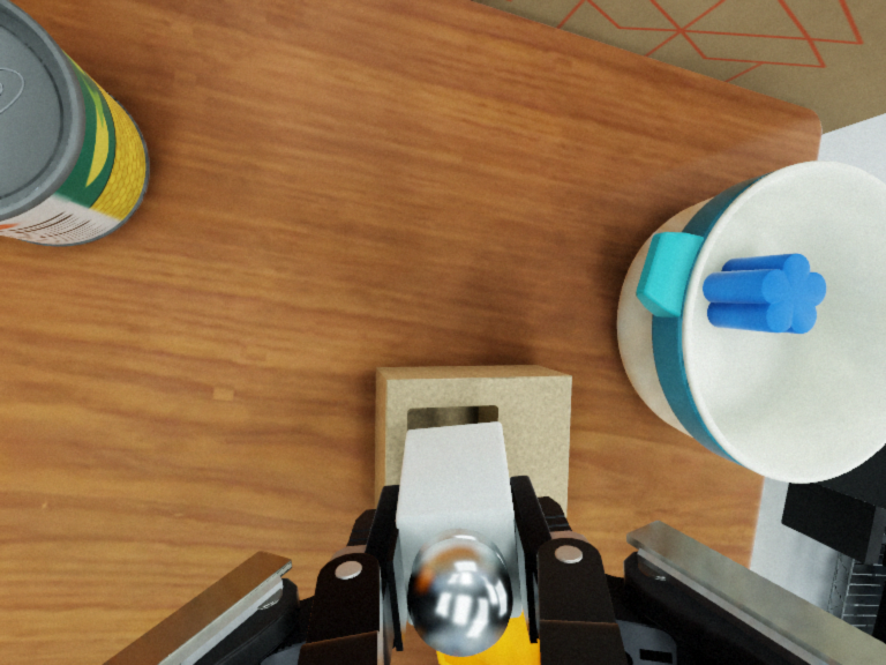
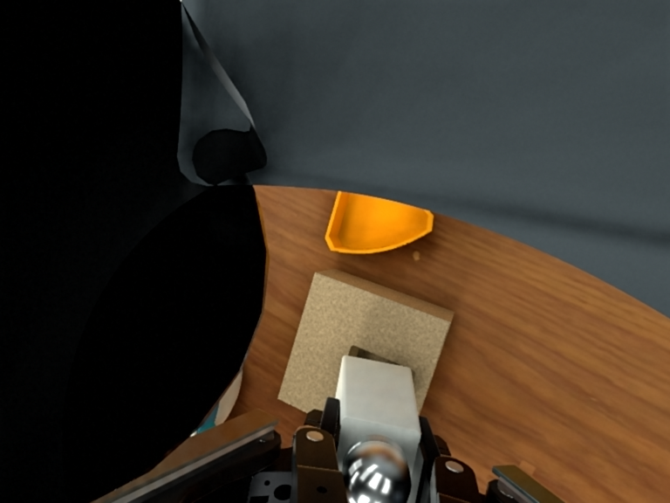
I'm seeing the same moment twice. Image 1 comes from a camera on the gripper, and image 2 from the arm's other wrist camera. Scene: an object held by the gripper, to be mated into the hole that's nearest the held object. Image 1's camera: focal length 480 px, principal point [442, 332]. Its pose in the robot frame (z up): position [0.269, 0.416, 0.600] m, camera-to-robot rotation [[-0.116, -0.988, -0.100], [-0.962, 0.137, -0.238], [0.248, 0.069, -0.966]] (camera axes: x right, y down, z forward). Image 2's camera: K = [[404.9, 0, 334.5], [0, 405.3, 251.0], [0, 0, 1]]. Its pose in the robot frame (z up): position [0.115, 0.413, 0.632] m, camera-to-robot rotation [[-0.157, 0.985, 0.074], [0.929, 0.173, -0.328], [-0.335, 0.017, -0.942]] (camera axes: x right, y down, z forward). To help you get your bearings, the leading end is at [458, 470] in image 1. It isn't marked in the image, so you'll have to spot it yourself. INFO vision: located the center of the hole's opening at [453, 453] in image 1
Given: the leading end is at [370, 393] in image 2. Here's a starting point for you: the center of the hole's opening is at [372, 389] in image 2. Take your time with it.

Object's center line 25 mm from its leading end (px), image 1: [458, 501]
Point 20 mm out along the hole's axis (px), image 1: [468, 470]
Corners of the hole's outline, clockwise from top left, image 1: [407, 408], [498, 405], [496, 495], [405, 503]
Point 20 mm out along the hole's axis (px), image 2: [362, 402]
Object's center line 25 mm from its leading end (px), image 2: [372, 416]
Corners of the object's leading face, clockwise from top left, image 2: [343, 354], [411, 367], [398, 433], [331, 419]
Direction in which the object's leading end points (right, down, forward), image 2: [0.07, -0.06, 1.00]
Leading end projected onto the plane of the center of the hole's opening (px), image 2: [376, 385]
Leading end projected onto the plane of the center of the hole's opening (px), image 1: [449, 459]
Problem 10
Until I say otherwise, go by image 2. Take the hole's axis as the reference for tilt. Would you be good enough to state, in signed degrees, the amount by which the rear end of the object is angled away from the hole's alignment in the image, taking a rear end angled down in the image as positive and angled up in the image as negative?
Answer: +2°
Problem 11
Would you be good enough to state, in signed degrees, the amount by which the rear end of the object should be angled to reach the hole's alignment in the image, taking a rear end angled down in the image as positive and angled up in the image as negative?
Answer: -2°
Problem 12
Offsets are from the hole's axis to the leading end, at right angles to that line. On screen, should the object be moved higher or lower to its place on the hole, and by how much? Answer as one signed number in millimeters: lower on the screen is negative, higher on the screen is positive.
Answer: -2 mm
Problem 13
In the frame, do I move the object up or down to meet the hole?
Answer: down
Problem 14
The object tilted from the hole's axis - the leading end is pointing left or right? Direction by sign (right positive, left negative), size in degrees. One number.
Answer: -16
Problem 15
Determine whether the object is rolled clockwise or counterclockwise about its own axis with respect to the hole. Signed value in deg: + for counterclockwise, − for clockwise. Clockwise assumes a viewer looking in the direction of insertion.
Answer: 7
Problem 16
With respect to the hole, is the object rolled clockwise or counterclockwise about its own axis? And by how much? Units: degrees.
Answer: 7° counterclockwise
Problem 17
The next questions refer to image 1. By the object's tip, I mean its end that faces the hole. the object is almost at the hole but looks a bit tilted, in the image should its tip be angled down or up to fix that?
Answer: its tip should be angled down.
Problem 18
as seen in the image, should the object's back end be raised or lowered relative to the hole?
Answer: it should be raised.
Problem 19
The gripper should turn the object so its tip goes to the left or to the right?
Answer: So the tip goes to the left.
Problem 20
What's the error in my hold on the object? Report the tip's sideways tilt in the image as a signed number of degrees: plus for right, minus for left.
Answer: 16°
